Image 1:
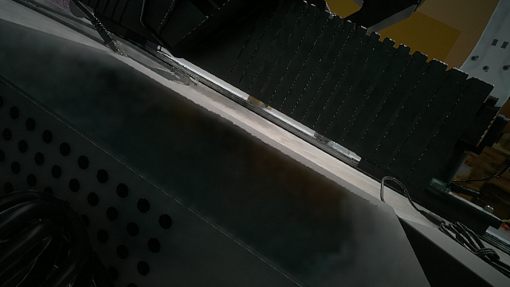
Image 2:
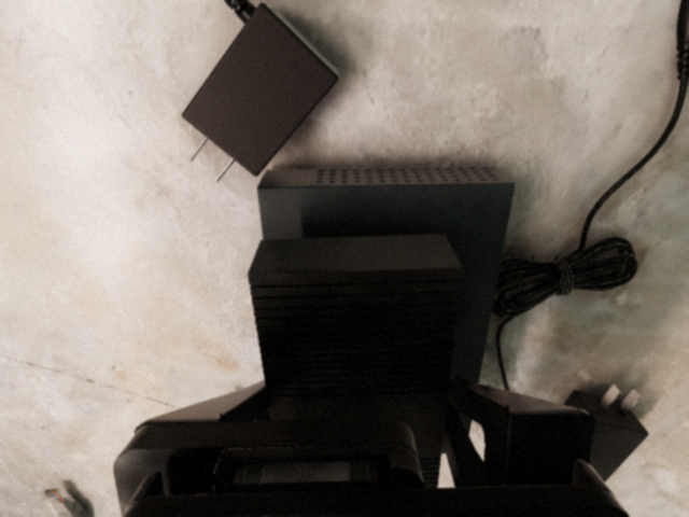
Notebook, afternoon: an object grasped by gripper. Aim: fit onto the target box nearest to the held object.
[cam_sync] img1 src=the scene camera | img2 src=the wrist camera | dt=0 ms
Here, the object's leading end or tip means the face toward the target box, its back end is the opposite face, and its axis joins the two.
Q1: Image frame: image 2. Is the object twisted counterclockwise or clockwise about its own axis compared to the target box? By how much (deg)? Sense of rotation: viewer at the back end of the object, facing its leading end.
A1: counterclockwise, 1°

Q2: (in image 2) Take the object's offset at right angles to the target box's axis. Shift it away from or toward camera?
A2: Toward

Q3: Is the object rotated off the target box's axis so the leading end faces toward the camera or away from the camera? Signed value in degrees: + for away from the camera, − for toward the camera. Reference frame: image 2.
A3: +1

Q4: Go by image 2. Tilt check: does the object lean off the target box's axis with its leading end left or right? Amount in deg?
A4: 0°

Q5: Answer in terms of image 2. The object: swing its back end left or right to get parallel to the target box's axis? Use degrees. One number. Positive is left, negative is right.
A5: 0

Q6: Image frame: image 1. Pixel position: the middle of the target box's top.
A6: (193, 120)

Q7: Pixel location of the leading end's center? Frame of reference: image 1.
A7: (220, 73)

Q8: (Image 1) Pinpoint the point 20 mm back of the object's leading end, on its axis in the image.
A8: (244, 23)

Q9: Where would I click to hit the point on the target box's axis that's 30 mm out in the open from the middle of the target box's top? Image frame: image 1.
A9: (232, 38)

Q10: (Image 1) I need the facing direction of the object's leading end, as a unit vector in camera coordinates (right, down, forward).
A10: [-0.46, 0.87, 0.20]

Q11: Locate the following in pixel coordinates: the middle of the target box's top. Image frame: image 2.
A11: (380, 346)

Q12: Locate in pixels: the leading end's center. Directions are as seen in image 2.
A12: (356, 380)

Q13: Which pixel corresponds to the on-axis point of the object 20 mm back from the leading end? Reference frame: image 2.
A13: (357, 416)

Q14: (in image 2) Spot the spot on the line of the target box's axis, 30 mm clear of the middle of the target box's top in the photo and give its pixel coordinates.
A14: (386, 394)

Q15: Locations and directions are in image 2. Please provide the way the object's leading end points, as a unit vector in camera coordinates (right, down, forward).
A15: [-0.01, -0.46, 0.89]

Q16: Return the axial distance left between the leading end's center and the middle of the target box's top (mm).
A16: 18 mm

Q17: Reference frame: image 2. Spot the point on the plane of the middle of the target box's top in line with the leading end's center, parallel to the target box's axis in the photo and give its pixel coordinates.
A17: (355, 353)

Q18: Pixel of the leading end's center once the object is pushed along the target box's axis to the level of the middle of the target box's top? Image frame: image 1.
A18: (200, 115)

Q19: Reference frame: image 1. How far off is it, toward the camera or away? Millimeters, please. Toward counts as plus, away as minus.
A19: -13 mm
